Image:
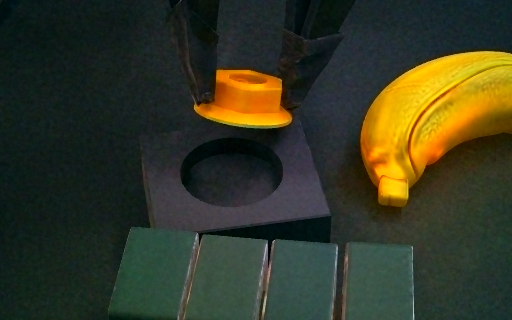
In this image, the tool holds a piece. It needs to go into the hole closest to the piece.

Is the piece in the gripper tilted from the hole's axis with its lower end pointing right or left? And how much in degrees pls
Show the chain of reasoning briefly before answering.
Lower end at [243, 113]
10 mm back along its center line: [246, 85]
If it were straight, that would be at [242, 90]
The difference has a component of 4.2 px right
At about 2.9 px/mm, that's 4.2 / 2.9 = 1.4 mm
Its upper end leans asin(1.4 / 10) = 8° that way, so its lower end points left
=> left, 8°
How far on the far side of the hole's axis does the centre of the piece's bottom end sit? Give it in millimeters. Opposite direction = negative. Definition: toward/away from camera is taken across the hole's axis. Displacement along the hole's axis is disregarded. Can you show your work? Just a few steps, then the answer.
Lower end at [243, 113], hole at [231, 171]
Gap along the axis ≈ 15.0 mm
Pushed straight in, it lands at [243, 145]
Its miss has a component of 25.1 px away from the camera
Scale that way ≈ 1.88 px/mm
Offset = 25.1 / 1.88 = 13.4 mm
=> 13.4
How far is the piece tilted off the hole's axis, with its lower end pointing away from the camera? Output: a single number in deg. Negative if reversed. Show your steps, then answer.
If it were straight, the piece would be seen about 50° from end-on
It's seen about 75° from end-on
Its upper end leans 75 - 50 = 25° away from the camera, so its lower end points towards the camera
=> -25
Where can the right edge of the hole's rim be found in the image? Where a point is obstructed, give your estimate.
[283, 169]
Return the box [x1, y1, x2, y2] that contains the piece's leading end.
[194, 99, 291, 128]
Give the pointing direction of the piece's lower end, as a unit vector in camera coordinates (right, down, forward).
[-0.13, 0.94, 0.30]
